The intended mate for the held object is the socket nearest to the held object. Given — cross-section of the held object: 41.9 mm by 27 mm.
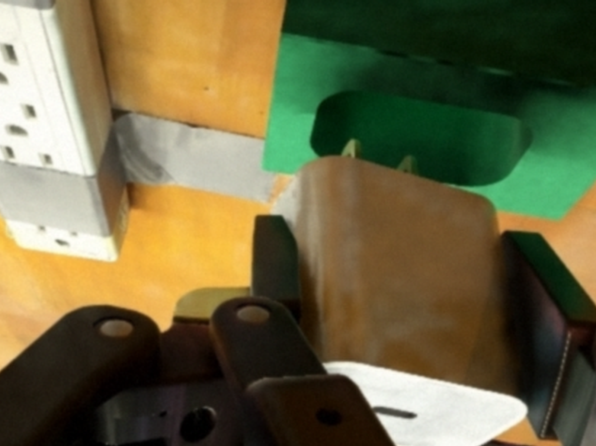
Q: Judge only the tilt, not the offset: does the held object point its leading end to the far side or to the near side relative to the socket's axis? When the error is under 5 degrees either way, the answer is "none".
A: far side

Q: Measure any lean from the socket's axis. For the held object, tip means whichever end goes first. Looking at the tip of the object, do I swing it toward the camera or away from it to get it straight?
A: Toward

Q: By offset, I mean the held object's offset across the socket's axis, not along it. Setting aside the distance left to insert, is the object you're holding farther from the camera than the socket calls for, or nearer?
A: Nearer

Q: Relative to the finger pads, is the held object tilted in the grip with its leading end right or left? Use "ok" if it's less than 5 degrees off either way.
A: ok

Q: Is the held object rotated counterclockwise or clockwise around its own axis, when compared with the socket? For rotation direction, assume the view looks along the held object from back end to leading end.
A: clockwise

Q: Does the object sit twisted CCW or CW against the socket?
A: It sits twisted 16.7° CW.

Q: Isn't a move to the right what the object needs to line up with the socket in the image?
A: Yes

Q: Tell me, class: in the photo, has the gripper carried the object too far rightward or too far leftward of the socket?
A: It has carried it too far leftward.

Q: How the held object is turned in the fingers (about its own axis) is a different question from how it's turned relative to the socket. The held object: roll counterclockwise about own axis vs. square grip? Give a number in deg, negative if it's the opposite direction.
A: -17.8

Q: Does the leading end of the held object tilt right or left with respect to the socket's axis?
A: left

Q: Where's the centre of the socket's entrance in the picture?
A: (416, 142)

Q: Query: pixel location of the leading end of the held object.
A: (378, 153)

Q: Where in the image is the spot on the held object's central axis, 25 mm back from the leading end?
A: (384, 253)

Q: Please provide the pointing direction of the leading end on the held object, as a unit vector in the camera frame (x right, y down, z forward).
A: [0.03, -0.84, 0.55]

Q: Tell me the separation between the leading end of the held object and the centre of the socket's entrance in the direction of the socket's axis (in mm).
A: 10.6 mm

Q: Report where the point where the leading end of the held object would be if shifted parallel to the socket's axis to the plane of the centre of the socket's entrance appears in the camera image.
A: (383, 109)

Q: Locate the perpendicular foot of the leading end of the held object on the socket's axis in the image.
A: (412, 184)

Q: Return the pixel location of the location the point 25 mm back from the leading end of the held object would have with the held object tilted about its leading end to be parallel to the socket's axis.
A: (364, 264)
